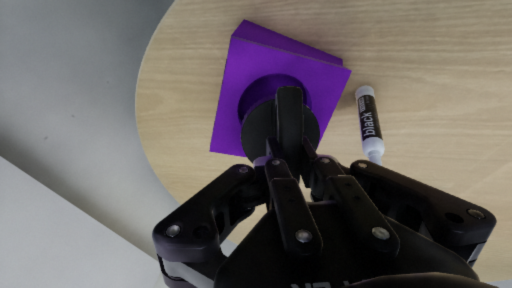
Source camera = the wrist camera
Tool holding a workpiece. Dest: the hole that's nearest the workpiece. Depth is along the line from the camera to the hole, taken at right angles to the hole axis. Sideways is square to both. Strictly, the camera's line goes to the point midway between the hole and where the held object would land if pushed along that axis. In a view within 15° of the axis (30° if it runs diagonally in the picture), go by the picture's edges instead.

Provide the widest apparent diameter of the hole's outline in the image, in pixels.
76 px
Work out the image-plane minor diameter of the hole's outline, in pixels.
68 px
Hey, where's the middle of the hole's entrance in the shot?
x=275, y=111
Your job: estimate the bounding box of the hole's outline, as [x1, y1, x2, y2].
[237, 73, 311, 143]
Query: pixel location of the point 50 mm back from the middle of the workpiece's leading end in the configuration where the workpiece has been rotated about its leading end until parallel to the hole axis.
x=289, y=161
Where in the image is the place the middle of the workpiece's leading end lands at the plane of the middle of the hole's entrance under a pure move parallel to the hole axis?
x=275, y=125
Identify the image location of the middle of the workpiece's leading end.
x=277, y=131
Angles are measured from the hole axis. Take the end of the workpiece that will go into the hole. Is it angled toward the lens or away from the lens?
Away from the lens
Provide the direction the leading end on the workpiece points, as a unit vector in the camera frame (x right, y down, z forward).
[-0.05, -0.33, 0.94]
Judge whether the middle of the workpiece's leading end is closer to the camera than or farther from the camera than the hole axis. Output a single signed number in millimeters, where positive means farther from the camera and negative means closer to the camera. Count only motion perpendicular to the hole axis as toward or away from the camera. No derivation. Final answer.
14.0
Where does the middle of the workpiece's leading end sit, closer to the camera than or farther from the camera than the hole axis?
farther
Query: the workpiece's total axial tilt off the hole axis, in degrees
12°
